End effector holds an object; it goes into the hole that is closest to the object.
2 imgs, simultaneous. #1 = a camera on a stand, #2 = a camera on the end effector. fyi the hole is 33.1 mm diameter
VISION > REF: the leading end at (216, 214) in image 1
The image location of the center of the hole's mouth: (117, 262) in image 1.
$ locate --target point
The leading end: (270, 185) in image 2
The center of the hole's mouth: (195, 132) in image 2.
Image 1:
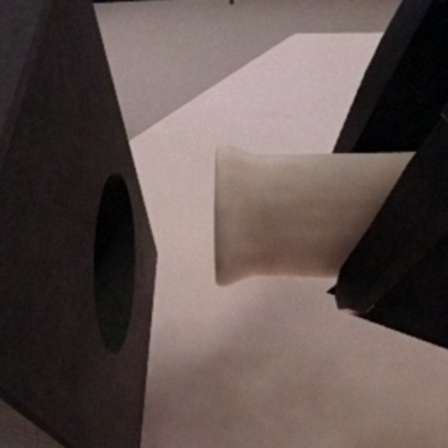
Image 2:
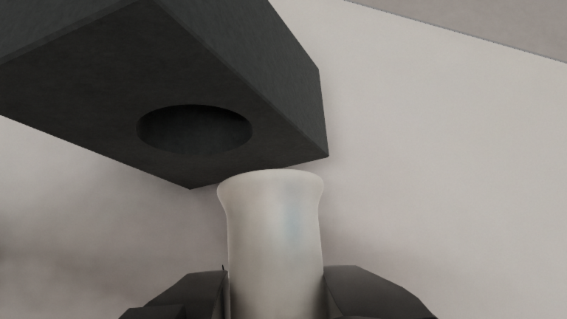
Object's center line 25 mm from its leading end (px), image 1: (347, 216)
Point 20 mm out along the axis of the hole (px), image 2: (195, 199)
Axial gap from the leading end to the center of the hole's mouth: 16.8 mm
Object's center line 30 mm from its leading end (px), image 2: (278, 297)
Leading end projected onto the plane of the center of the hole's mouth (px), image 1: (136, 215)
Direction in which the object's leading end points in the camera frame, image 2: [-0.08, -0.93, 0.35]
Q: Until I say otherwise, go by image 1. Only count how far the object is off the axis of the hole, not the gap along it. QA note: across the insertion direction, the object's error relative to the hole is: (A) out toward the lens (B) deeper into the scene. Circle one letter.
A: B
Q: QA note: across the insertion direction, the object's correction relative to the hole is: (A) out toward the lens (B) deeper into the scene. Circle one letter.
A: A
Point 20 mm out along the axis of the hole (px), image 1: (230, 264)
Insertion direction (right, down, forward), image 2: [-0.07, -0.93, 0.37]
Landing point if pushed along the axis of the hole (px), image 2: (266, 131)
